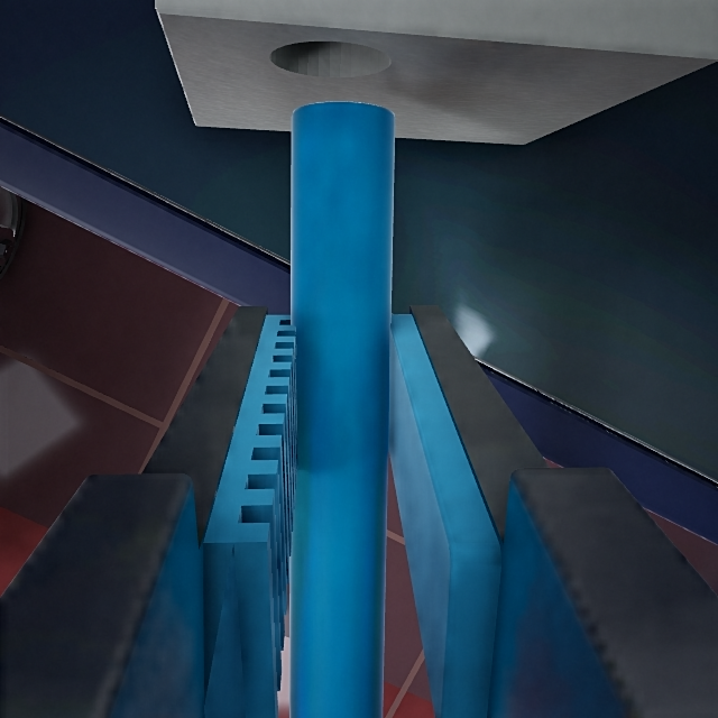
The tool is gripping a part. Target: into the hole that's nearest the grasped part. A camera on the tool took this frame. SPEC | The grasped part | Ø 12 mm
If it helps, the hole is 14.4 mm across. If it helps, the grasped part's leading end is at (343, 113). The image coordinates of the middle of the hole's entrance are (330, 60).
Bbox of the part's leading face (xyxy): [291, 100, 395, 124]
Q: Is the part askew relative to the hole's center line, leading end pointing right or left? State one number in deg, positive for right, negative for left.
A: -1
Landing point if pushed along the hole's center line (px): (344, 53)
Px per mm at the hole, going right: 8.4
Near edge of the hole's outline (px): (330, 41)
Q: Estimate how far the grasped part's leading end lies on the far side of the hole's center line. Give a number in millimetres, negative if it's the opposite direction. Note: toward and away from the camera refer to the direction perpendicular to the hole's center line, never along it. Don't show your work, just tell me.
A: -3.1
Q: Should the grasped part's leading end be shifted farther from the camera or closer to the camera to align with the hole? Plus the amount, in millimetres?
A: Farther, 3.1 mm
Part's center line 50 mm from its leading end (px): (338, 528)
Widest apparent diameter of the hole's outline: 122 px
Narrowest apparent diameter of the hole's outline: 36 px
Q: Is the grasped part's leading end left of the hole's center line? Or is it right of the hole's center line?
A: Right
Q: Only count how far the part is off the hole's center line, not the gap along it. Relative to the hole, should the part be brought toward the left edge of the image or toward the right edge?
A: It should be brought toward the left edge.
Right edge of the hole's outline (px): (391, 63)
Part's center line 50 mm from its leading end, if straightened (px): (334, 527)
